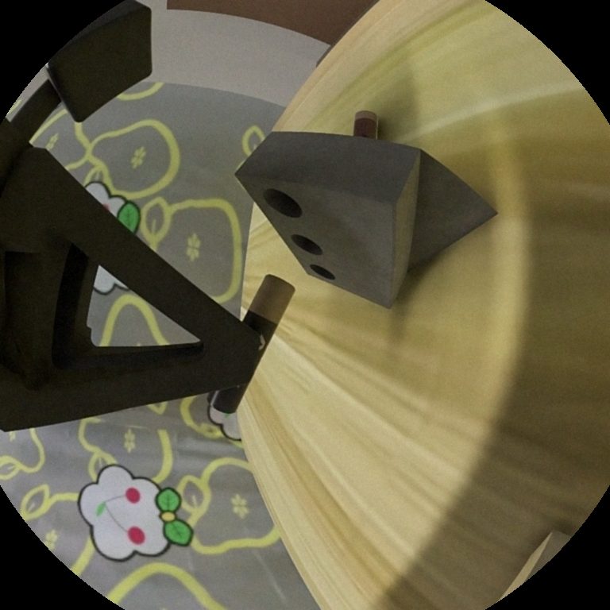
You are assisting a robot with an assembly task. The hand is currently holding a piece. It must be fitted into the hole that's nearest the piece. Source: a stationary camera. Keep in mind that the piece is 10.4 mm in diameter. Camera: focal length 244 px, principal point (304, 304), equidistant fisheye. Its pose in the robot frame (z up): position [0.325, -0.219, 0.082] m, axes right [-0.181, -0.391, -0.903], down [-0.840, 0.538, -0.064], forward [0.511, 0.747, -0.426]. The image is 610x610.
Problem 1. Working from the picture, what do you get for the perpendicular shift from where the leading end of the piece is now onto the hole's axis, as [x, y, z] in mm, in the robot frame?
[0.9, 2.5, -1.7]

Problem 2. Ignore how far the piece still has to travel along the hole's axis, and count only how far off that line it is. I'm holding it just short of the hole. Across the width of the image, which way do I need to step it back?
To the right.

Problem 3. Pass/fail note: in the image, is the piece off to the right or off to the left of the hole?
Off to the left

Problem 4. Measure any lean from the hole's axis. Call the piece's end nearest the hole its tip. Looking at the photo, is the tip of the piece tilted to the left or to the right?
To the left.

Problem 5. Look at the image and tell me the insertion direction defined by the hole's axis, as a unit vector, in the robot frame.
[0.71, -0.56, -0.43]

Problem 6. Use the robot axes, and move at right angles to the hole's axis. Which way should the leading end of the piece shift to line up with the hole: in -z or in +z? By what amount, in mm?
-z, 1.7 mm

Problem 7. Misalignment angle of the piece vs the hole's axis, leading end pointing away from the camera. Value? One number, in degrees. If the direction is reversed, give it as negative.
-0.3

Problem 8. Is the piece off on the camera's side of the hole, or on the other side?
the camera's side
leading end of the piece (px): (281, 281)
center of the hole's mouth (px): (306, 245)
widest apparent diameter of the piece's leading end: 34 px
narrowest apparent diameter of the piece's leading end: 5 px
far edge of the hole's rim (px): (303, 249)
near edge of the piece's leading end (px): (282, 278)
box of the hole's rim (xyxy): [290, 234, 322, 255]
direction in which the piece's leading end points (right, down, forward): [0.44, -0.89, 0.12]
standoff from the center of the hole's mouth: 15.3 mm
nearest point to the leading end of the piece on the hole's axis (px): (283, 284)
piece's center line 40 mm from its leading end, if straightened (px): (219, 394)
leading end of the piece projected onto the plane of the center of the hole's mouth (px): (305, 240)
